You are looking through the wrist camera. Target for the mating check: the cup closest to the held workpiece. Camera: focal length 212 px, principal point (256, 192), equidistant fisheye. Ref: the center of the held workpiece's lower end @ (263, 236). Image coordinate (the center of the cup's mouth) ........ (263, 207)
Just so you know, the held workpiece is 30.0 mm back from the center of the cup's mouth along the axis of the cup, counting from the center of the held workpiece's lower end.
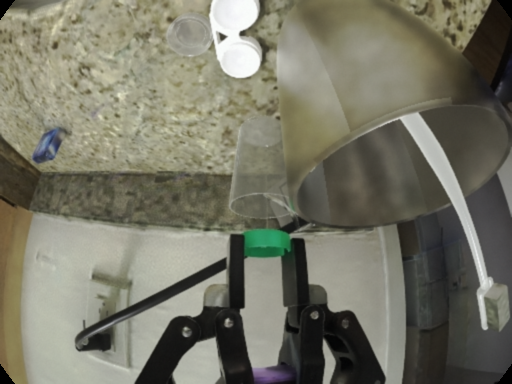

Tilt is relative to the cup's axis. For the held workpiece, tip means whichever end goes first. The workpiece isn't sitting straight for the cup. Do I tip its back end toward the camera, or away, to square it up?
Away

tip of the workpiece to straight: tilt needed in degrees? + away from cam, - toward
-4°

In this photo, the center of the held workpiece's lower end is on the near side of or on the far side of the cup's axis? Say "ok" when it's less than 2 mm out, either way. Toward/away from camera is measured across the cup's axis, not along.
Near side

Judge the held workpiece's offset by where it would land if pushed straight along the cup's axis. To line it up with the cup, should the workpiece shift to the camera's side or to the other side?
the other side
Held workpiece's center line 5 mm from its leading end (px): (264, 245)
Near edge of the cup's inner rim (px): (263, 194)
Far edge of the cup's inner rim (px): (263, 218)
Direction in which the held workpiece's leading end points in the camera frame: [0.01, -0.87, 0.48]
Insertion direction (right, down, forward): [0.01, -0.90, 0.43]
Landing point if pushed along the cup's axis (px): (263, 190)
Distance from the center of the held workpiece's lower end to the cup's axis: 31.0 mm
